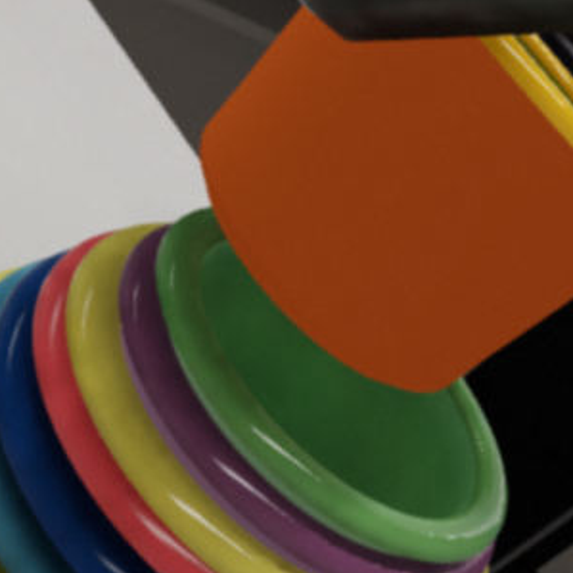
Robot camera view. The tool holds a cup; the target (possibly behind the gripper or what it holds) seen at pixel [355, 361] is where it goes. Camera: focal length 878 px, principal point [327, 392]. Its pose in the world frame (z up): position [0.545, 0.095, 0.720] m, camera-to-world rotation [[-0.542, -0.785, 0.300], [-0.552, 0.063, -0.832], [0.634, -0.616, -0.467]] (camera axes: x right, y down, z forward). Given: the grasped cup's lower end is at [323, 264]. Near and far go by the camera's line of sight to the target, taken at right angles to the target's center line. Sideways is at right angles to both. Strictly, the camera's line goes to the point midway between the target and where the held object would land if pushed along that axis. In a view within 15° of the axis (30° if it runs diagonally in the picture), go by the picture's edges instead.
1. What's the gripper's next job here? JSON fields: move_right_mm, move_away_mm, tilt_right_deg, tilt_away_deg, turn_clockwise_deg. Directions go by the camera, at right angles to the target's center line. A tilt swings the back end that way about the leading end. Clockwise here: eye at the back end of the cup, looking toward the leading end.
{"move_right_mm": 11.1, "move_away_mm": -1.1, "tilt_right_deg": -4, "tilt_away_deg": -2, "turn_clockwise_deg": 0}
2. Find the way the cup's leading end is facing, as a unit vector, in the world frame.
[0.05, 0.06, -1.00]
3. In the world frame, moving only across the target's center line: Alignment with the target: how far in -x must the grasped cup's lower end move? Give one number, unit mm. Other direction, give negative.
10.6
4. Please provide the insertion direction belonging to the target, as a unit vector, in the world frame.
[0.00, 0.00, -1.00]
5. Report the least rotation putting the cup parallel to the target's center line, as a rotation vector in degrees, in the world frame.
[-3, 3, 0]
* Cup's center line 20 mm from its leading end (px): [446, 149]
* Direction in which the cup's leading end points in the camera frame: [-0.69, 0.58, 0.43]
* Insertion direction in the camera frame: [-0.63, 0.62, 0.47]
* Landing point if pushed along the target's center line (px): [293, 296]
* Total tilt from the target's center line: 4 degrees
